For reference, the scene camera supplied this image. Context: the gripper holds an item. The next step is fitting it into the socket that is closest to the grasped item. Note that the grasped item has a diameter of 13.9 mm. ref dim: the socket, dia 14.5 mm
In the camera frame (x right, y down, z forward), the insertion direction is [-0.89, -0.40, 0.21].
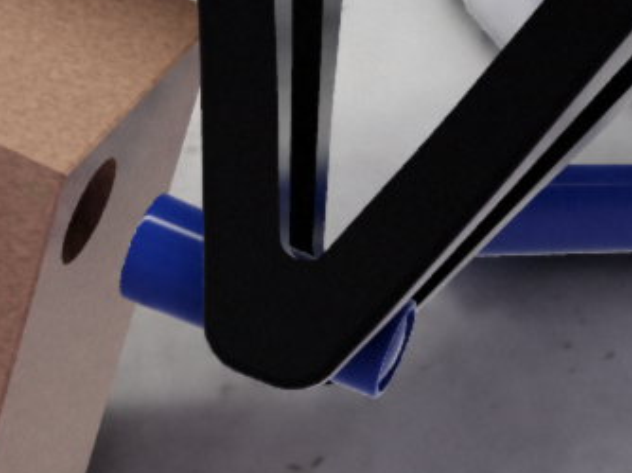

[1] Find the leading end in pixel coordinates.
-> (143, 245)

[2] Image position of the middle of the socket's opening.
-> (89, 211)

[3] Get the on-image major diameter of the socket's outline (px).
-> 117 px

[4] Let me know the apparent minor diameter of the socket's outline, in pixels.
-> 27 px

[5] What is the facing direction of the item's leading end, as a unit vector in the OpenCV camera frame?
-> [-0.90, -0.36, 0.24]

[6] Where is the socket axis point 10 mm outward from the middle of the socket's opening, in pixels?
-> (160, 244)

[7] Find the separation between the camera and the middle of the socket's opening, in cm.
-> 45.2 cm

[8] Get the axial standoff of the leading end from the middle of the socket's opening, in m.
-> 0.008 m

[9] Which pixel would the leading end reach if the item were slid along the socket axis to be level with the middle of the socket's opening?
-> (83, 217)

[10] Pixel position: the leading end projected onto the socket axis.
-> (149, 239)

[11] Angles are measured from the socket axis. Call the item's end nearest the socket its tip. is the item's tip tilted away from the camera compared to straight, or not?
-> yes

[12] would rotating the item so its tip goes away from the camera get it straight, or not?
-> no

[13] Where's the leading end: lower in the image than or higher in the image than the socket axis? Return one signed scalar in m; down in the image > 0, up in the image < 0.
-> 0.001

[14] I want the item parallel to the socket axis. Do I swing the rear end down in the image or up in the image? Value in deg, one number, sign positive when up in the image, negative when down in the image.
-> -2.1

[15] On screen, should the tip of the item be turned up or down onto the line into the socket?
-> up
